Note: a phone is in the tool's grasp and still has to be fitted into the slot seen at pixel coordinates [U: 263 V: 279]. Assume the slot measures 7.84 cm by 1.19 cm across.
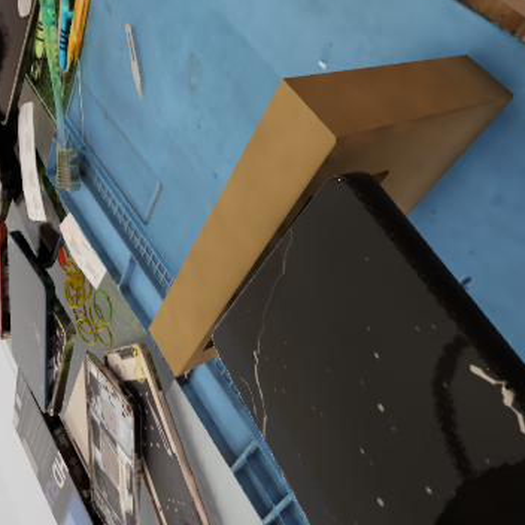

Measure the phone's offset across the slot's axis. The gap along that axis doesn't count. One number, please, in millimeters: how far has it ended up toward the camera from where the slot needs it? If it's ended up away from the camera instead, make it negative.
+22.7 mm
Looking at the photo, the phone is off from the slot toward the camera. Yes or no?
Yes
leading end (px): (271, 260)
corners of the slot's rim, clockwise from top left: (311, 194), (344, 184), (229, 338), (201, 352)
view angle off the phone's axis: 73°
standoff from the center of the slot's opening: 3.9 mm
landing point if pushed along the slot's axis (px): (262, 248)
